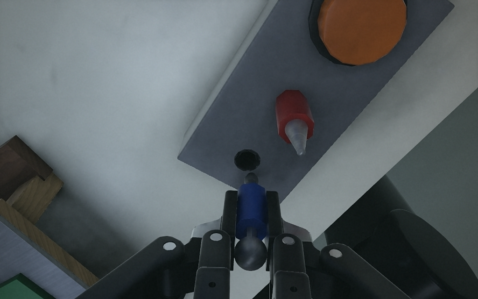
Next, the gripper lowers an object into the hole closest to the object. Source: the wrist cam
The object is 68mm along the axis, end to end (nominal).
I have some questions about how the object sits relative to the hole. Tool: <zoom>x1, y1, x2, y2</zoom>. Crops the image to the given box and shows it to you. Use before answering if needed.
<zoom>210, 120, 310, 220</zoom>
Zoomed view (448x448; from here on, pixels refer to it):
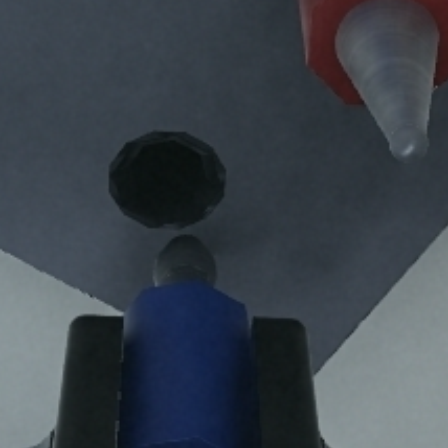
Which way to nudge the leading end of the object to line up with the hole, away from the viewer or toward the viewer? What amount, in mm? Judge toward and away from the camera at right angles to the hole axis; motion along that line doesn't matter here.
toward, 8 mm
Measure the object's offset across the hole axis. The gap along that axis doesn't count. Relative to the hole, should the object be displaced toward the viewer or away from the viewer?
Toward the viewer
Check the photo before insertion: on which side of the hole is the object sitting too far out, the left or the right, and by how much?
The right, 2 mm
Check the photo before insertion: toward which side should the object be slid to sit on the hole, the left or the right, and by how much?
The left, 2 mm
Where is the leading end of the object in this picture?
[185, 249]
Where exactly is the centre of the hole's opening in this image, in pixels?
[167, 180]
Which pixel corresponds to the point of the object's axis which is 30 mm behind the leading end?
[183, 400]
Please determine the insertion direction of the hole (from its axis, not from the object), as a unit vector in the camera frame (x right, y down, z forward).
[0.03, -0.52, 0.85]
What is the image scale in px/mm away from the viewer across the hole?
6.5
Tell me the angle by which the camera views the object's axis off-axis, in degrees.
35°
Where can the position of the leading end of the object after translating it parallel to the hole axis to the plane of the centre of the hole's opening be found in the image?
[185, 235]
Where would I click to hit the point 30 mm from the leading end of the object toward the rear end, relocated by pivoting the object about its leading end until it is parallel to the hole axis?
[186, 401]
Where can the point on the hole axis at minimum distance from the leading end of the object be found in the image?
[166, 194]
